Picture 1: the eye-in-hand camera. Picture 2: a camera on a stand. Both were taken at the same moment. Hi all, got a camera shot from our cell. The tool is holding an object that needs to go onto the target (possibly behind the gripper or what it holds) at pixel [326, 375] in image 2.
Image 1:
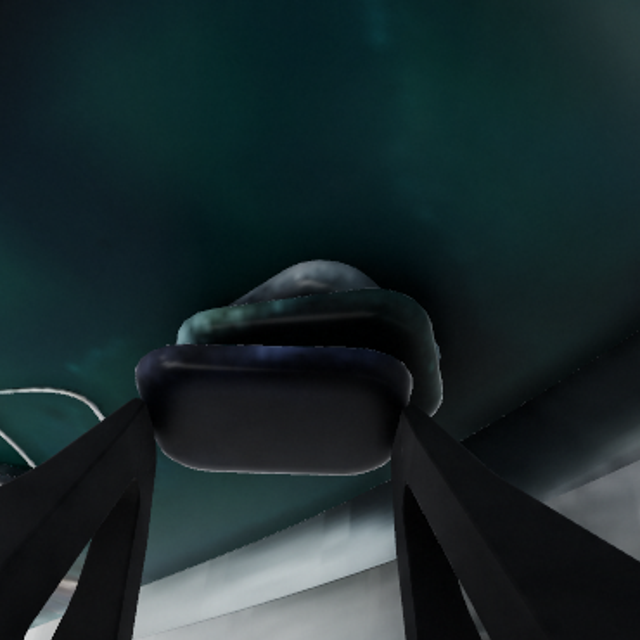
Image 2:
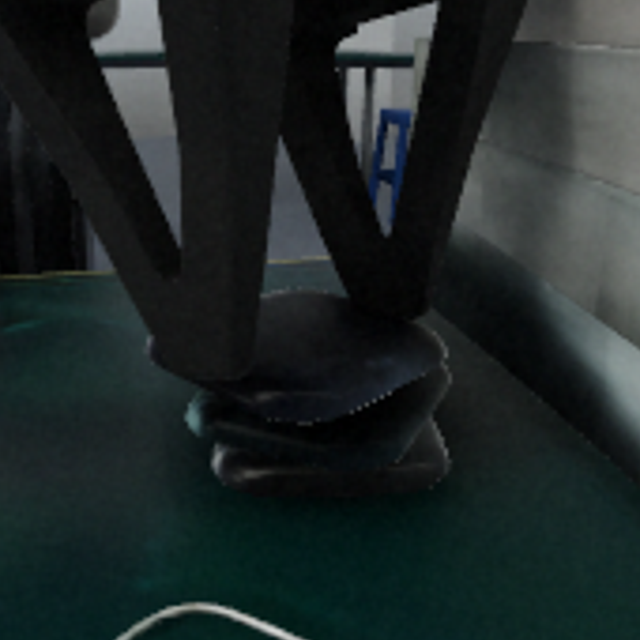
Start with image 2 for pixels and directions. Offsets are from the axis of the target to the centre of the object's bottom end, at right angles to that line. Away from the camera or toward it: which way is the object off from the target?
toward
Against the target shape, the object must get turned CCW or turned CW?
CCW
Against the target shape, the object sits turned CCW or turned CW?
CW
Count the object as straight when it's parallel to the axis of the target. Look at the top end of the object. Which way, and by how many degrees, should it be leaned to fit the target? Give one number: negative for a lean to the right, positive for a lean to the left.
+5°
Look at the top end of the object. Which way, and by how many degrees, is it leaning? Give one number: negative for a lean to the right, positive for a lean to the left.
-5°
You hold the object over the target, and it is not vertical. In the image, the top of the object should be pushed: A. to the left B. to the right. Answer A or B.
A
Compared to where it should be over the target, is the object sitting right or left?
left
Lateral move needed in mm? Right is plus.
4 mm
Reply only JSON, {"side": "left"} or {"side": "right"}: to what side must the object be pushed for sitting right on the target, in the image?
{"side": "right"}
